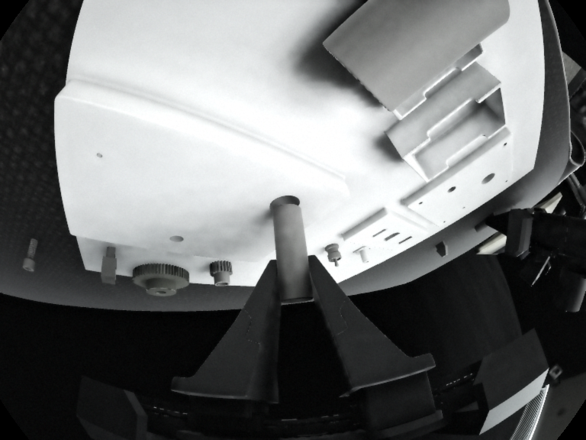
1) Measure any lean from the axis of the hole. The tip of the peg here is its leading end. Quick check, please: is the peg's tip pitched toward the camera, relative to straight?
Yes

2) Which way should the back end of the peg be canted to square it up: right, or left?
It should be canted right.

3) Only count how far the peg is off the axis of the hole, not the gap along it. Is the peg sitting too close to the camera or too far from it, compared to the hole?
Too far

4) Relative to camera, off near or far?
Far
